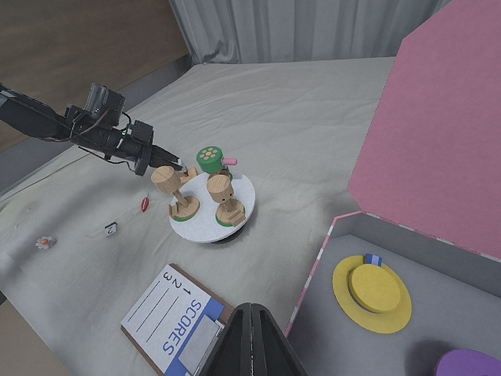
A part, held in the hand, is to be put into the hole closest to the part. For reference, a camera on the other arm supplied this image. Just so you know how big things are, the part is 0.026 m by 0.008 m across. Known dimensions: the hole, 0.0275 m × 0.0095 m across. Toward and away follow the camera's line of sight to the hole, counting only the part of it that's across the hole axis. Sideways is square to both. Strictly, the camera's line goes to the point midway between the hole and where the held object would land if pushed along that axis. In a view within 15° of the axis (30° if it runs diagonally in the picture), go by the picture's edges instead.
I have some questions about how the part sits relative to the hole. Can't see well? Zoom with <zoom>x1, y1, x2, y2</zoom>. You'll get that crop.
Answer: <zoom>140, 110, 240, 210</zoom>
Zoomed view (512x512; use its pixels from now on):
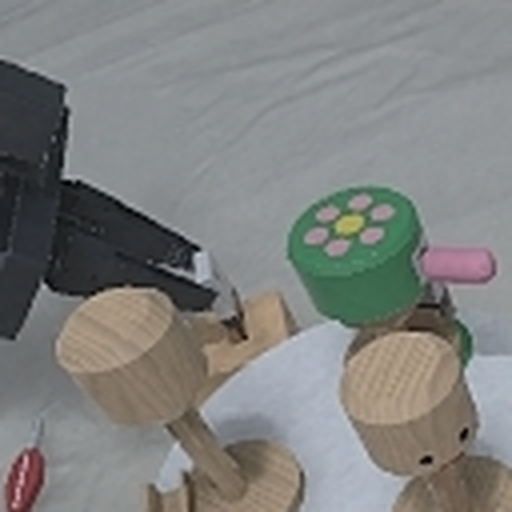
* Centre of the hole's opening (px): x=236, y=326
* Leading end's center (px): x=234, y=314
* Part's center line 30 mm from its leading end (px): x=206, y=272
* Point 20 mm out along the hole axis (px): x=220, y=299
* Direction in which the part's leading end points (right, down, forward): [0.21, 0.63, 0.75]
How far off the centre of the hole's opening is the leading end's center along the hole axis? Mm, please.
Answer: Can't tell exactly at this size: probably 0 to 14 mm. A closer look would settle it.
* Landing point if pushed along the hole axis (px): x=239, y=322
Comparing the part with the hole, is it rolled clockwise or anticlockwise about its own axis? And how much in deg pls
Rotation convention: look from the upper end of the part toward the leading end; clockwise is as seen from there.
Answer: Unclear from this view: somewhere between 23° clockwise and 9° anticlockwise. A closer look or another angle would help.
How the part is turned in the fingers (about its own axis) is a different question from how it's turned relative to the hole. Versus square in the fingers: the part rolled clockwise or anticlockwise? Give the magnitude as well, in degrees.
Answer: Hard to tell from this view: somewhere between 16° clockwise and 16° anticlockwise. A closer look or another angle would help.
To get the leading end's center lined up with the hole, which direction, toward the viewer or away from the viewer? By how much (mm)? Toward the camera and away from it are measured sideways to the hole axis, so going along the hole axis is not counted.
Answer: Hard to tell from this view: probably between 14.0 mm toward and 1.0 mm away. A closer look or another angle would help.
